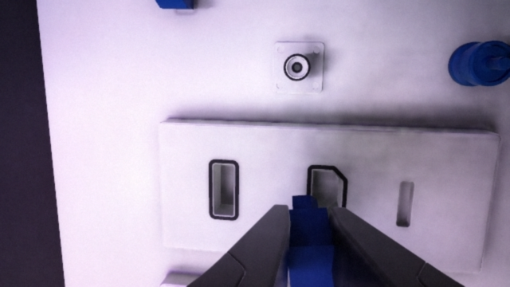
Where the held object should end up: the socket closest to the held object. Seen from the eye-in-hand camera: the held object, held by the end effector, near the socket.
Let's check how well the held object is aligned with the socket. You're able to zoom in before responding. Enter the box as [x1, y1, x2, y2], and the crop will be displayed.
[210, 117, 380, 287]
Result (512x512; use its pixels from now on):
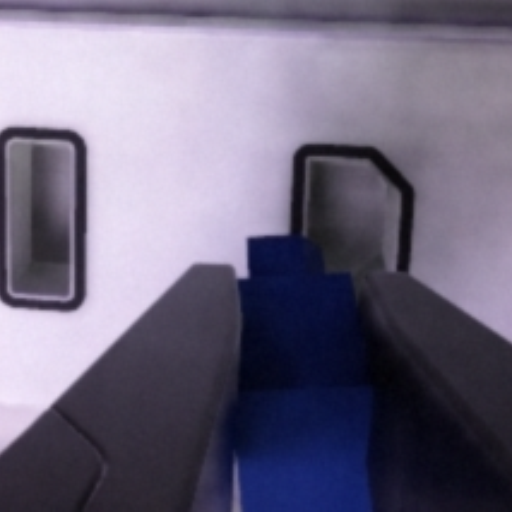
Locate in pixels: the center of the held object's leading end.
(287, 297)
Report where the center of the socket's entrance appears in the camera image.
(350, 238)
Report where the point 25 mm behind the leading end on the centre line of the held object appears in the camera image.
(305, 469)
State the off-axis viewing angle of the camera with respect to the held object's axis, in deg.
37.7 degrees
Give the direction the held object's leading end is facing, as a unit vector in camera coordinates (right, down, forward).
[0.06, -0.44, 0.89]
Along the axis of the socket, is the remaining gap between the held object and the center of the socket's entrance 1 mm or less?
No
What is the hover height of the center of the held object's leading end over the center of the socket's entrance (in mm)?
9.5 mm
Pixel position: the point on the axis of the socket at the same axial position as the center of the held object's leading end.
(354, 268)
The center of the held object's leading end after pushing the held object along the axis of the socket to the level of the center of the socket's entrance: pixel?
(287, 265)
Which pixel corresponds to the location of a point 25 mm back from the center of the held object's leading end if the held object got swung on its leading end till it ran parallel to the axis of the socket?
(287, 408)
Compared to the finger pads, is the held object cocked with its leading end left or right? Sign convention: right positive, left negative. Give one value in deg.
0.1
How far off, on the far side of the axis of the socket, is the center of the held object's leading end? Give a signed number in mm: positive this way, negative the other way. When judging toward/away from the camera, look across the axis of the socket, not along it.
3.0
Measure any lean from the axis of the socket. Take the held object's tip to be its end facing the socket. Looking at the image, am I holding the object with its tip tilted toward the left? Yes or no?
Yes
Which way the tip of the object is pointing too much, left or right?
It points too much to the left.
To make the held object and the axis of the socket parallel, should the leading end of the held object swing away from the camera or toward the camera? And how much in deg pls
Away, 15.1 degrees
